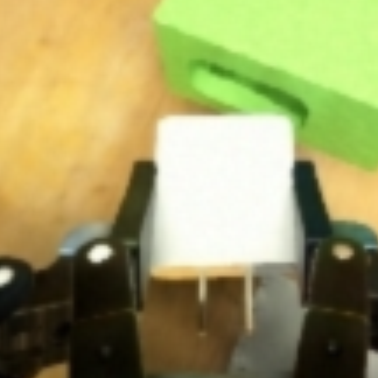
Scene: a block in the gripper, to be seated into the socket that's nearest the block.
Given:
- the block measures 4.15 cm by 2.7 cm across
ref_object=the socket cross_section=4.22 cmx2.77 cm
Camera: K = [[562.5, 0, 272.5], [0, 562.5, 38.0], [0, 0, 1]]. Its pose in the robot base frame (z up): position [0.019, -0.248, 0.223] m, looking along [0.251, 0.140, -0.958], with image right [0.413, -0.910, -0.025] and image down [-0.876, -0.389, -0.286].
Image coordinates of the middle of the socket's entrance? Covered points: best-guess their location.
(246, 95)
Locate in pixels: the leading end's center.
(225, 130)
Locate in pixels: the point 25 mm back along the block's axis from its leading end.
(225, 210)
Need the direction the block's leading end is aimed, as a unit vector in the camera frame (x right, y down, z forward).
[-0.04, -0.87, 0.48]
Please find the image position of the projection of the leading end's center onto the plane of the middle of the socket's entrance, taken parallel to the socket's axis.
(242, 93)
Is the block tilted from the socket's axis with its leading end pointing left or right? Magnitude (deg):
left, 24 degrees
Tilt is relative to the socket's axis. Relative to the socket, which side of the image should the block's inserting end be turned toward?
Right
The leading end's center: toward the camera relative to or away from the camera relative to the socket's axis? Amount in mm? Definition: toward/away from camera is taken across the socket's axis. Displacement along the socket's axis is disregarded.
Hard to tell from this view: somewhere between 4 mm toward and 9 mm away. A closer look or another angle would help.
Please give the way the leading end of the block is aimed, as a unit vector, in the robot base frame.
[0.87, 0.45, -0.21]
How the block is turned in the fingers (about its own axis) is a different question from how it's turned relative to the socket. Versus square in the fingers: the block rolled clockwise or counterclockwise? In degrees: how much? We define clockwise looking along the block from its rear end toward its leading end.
0 degrees
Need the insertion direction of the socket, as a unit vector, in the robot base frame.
[0.97, 0.04, -0.24]
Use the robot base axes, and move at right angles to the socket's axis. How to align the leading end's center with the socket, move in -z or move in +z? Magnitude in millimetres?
Unclear from this view: probably between 6 mm -z and 7 mm +z. A closer look or another angle would help.
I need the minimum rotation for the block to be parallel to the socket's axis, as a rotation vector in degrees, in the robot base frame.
[-6, 0, -24]
